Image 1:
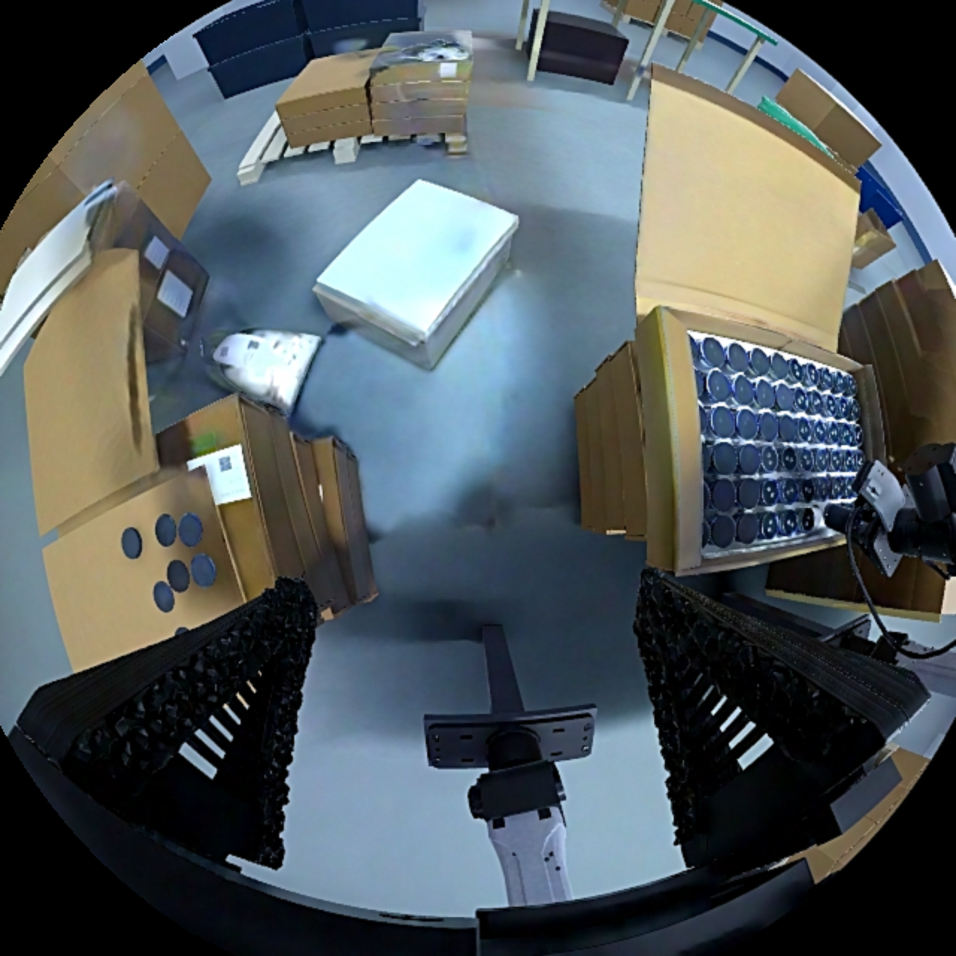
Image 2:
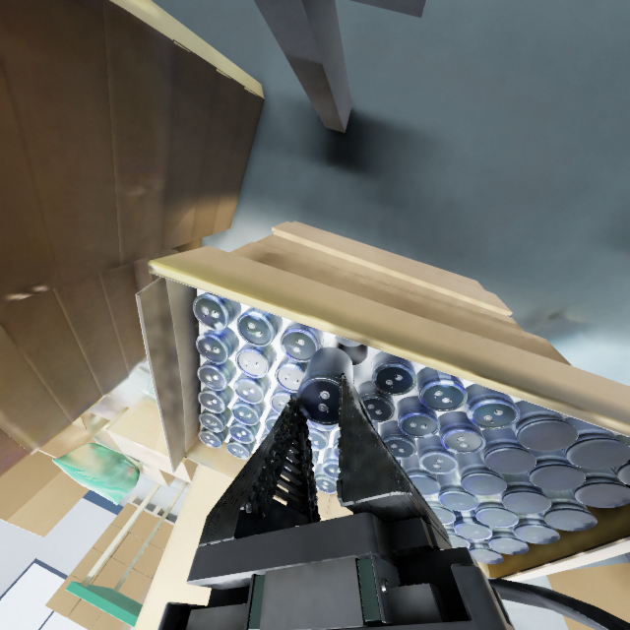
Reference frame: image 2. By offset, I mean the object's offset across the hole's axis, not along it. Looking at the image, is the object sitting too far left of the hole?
Yes

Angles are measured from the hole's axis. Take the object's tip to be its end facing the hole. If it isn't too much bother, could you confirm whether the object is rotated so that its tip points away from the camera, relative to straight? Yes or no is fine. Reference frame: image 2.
Yes

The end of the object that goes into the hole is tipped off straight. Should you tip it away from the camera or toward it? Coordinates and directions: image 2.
toward
